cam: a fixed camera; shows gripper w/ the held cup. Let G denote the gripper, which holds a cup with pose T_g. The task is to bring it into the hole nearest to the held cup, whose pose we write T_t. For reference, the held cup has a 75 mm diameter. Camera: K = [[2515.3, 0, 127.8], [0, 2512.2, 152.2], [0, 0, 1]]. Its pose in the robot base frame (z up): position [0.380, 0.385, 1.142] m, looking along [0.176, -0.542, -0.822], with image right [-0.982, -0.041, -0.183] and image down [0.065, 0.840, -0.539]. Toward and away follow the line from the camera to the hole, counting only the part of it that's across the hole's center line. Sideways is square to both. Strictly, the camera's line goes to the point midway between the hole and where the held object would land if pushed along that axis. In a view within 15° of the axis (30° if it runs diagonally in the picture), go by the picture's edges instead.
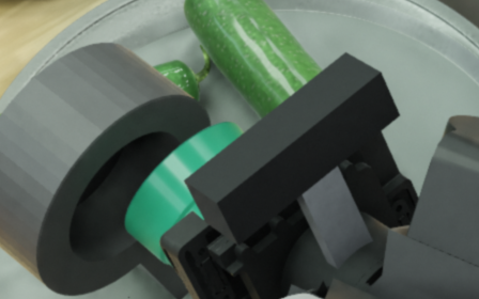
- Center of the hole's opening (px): (126, 197)
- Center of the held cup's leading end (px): (182, 177)
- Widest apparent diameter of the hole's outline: 155 px
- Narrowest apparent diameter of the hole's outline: 76 px
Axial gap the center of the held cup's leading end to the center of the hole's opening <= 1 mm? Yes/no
No
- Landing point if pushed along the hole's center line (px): (163, 163)
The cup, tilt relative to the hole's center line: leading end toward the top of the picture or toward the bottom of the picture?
Up
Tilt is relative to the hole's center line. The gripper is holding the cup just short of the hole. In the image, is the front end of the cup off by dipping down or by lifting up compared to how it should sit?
up
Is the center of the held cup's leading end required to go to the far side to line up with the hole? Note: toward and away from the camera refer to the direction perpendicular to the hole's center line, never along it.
No
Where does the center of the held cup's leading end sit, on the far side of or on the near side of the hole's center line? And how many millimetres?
Far side, 7.4 mm
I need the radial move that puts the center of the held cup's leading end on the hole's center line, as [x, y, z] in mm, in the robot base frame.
[17.5, 18.3, -0.4]
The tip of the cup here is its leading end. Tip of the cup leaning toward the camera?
Yes
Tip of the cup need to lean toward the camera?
No
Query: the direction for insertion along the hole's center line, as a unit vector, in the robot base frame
[0.72, -0.69, 0.00]
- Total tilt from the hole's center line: 12°
